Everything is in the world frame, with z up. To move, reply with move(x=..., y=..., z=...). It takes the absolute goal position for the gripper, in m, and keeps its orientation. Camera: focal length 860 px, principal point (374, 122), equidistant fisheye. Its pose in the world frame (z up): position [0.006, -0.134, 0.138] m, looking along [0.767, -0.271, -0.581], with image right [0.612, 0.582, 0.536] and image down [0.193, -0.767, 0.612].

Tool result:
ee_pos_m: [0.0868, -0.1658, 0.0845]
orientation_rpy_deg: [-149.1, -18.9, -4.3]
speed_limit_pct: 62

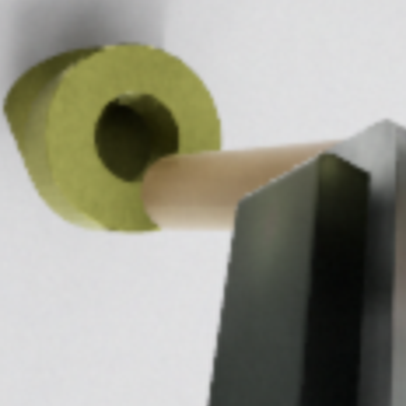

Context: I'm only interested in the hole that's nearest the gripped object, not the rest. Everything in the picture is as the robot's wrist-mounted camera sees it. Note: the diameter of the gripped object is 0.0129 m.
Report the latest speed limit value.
62%
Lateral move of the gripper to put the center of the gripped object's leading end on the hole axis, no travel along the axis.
move(x=0.0818, y=-0.1596, z=0.0770)
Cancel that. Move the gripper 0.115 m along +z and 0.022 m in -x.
move(x=0.0648, y=-0.1658, z=0.1995)
